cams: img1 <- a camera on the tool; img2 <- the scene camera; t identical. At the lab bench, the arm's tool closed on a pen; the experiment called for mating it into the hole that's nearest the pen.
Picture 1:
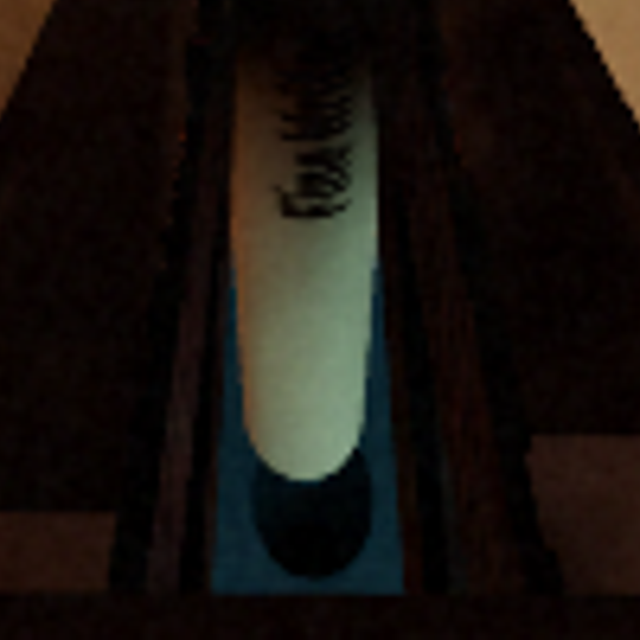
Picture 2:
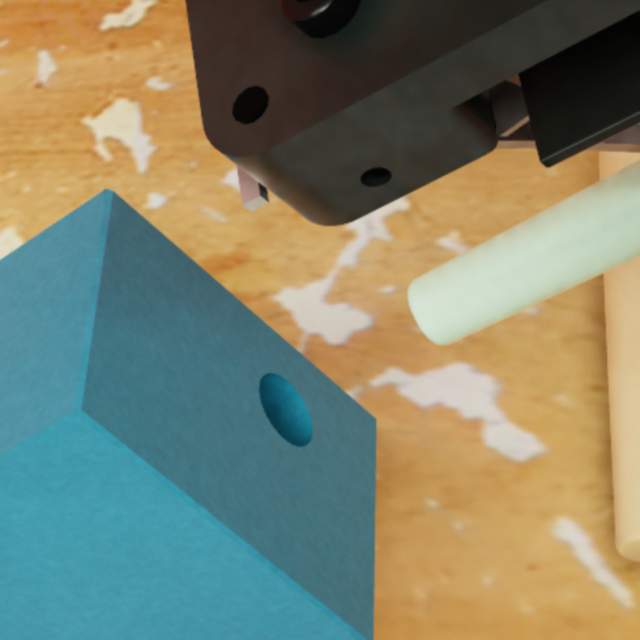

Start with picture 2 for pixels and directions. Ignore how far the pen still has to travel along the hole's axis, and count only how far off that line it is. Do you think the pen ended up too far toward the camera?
Yes
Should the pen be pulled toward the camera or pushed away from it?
pushed
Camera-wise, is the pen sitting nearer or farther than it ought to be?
nearer
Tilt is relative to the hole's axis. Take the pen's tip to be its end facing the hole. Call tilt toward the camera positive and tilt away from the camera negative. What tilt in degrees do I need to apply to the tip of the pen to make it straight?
-3.3°
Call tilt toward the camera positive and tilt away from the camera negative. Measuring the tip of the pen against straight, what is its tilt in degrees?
+3.3°
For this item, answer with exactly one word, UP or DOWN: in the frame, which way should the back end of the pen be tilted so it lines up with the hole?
UP
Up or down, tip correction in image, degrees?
Down 2.8°
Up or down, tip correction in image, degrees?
Down 2.8°
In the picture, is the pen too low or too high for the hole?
It's too high in the picture.
